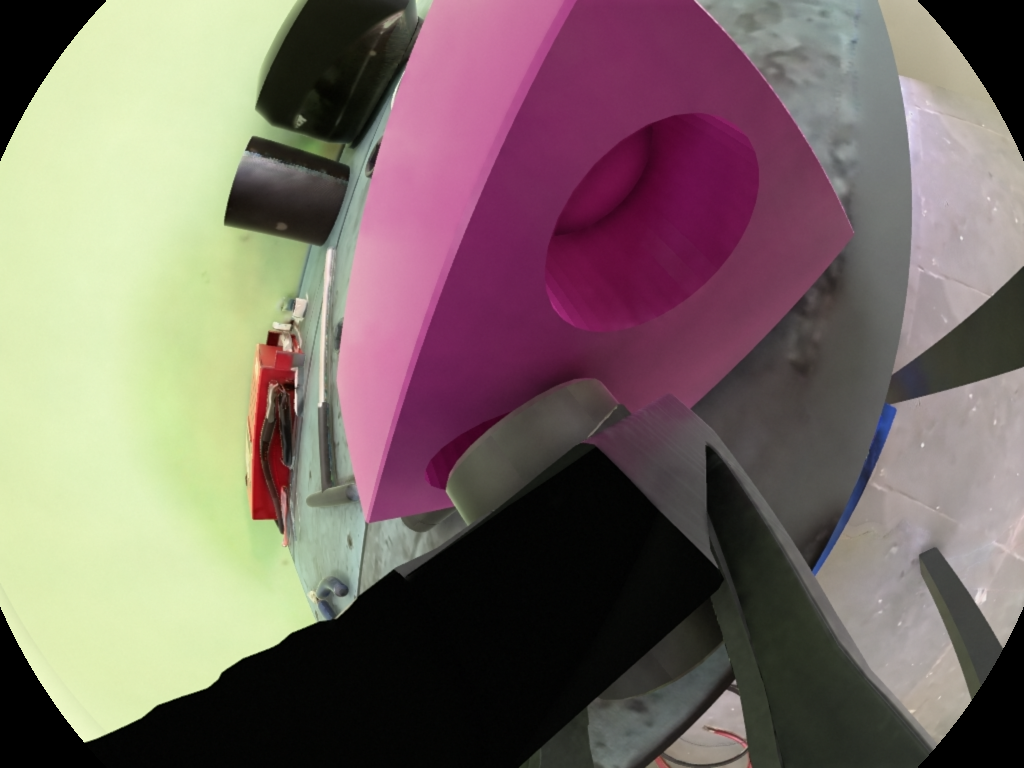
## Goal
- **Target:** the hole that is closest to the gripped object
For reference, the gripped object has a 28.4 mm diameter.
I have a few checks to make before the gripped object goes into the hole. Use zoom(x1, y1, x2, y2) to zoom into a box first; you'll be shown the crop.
zoom(170, 138, 800, 768)
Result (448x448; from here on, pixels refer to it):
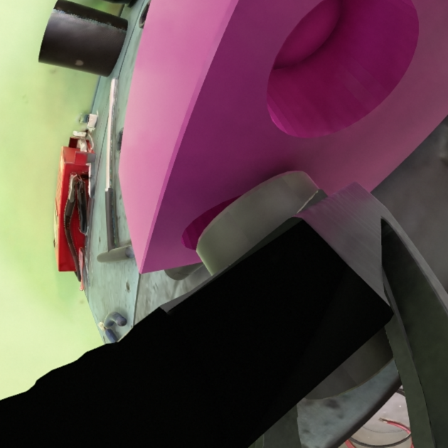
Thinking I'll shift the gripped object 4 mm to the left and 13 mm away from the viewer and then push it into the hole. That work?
Not yet. Tilt the gripped object's back end 11 deg to the left and 7 deg toward the viewer, pivoting on its leading end. Then make that move, and guide it straight in.
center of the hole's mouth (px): [238, 223]
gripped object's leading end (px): [251, 212]
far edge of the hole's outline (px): [246, 239]
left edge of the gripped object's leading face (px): [196, 250]
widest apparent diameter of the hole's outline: 119 px
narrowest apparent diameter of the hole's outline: 43 px
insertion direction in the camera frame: [-0.38, -0.78, 0.49]
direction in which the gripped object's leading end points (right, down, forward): [-0.56, -0.74, 0.37]
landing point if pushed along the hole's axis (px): [244, 197]
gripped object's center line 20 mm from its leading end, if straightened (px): [292, 298]
